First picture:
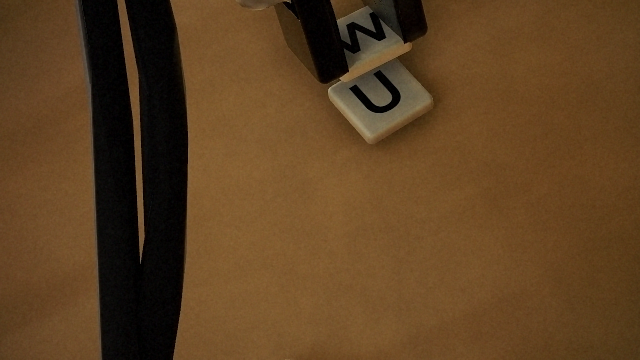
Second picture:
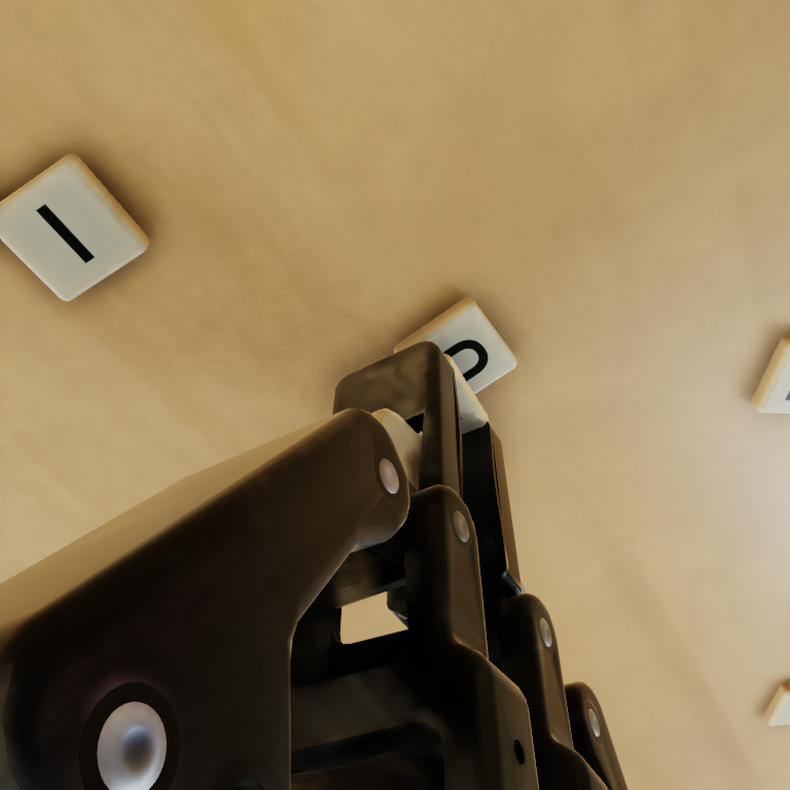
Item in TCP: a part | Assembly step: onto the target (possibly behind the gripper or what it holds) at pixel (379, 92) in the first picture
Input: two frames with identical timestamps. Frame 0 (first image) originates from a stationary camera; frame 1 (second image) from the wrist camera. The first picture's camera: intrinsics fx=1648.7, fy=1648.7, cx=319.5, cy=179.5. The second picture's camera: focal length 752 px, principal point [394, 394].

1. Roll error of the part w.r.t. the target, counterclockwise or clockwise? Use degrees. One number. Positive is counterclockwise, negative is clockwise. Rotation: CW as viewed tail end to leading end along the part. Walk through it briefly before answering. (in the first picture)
Across its leading end, its midline runs from [327, 65] to [396, 31]
Matched to the target, that would run from [328, 67] to [395, 29]
So it's rolled about 6° clockwise
So: -6
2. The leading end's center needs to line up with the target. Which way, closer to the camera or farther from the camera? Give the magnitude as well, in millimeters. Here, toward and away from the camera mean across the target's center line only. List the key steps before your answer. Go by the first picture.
The first picture: leading end at [362, 48], target at [379, 92]
The second picture: leading end at [425, 400], target at [458, 362]
Let g be the gap along the axis, d the offset away from the first picture's camera, and s the offset to the right in the first picture
s ≈ -2.5 mm
In the first picture it looks 10.9 mm out along the axis: 0.62 g + 0.79 d = 10.9
In the second picture it looks -8.6 mm across the axis (right is positive): -0.97 d + 0.24 s = -8.6
Solving: g = 7.1 mm, d = 8.2 mm
So: Closer, 8.2 mm
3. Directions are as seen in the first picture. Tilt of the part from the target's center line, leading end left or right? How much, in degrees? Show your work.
Leading end at [362, 48]
10 mm back along its center line: [352, 15]
If it were straight, that would be at [357, 20]
The difference has a component of 4.4 px left
At about 4.33 px/mm, that's 4.4 / 4.33 = 1.0 mm
Its tail end leans asin(1.0 / 10) = 6° that way, so its leading end points right
So: Right, 6°
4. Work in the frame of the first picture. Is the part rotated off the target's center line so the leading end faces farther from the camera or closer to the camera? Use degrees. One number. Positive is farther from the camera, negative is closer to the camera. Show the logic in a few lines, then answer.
If it were straight, the part would be seen about 40° from end-on
It's seen about 53° from end-on
Its tail end leans 53 - 40 = 13° farther from the camera, so its leading end points closer to the camera
So: -13
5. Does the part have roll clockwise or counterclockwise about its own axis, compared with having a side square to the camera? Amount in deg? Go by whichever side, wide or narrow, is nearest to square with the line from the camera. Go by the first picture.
Counterclockwise, 16°
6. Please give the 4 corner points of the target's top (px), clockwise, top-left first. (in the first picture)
[324, 87], [390, 48], [435, 97], [368, 138]
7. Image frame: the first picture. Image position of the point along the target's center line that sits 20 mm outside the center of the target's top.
[371, 38]
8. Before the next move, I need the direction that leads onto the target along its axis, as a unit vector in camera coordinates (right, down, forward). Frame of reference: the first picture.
[0.12, 0.57, 0.81]
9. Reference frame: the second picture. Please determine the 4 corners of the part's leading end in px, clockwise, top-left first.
[359, 383], [447, 349], [490, 417], [406, 445]
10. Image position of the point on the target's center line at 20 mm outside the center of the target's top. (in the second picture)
[482, 420]
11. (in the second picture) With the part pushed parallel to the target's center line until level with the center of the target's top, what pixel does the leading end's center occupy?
[419, 380]
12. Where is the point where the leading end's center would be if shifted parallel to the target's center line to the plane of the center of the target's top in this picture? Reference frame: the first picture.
[365, 67]
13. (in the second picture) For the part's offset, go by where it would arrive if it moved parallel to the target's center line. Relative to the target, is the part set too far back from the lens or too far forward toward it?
Too far back from the lens, 0.9 mm.
